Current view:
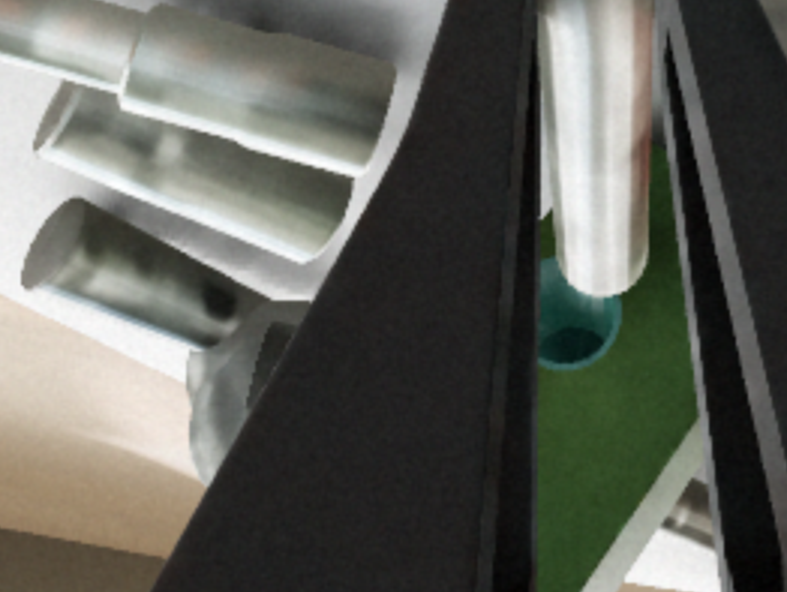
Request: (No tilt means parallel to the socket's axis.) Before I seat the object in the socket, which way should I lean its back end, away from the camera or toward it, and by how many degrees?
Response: Toward the camera, by 6 degrees.
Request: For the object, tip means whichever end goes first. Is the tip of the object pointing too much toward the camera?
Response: Yes
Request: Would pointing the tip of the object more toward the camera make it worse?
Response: Yes
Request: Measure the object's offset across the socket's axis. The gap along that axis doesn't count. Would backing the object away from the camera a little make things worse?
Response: Yes
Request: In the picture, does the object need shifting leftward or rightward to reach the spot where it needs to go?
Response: It needs shifting leftward.
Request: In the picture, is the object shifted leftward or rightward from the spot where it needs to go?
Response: It's shifted rightward.
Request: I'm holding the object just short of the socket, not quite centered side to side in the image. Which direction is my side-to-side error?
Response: Rightward.
